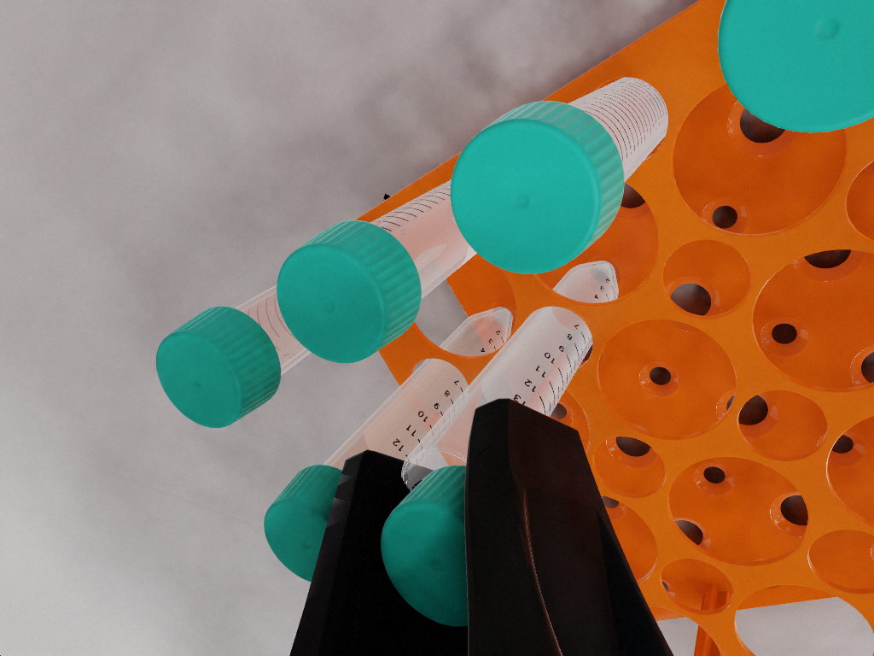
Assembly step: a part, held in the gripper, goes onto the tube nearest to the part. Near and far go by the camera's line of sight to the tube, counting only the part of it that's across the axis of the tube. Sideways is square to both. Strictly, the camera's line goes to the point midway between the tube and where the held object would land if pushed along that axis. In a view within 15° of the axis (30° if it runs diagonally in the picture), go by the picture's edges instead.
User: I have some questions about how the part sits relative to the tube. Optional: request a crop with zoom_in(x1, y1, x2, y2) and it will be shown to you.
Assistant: zoom_in(360, 350, 640, 630)
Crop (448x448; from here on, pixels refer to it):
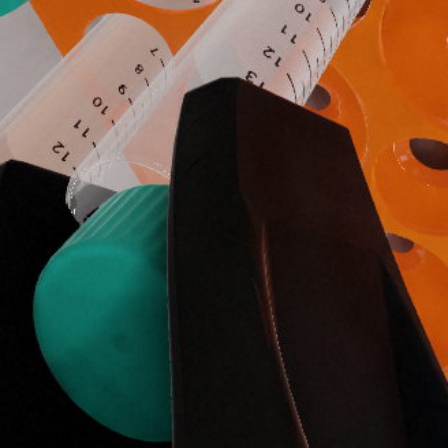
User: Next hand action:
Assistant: Tilt the part's back end 8° to the right and 5° away from the viewer, pivoting on its leading end. Shift the part 6.7 mm to the left. Then push it straight on.
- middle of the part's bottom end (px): [179, 284]
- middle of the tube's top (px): [137, 223]
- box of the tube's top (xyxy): [66, 154, 214, 290]
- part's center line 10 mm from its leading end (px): [128, 337]
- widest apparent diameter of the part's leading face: 225 px
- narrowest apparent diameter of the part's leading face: 167 px
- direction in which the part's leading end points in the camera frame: [0.50, -0.24, 0.83]
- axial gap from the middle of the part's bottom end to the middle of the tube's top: 3.9 mm
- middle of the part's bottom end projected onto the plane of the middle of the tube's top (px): [193, 260]
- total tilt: 10°
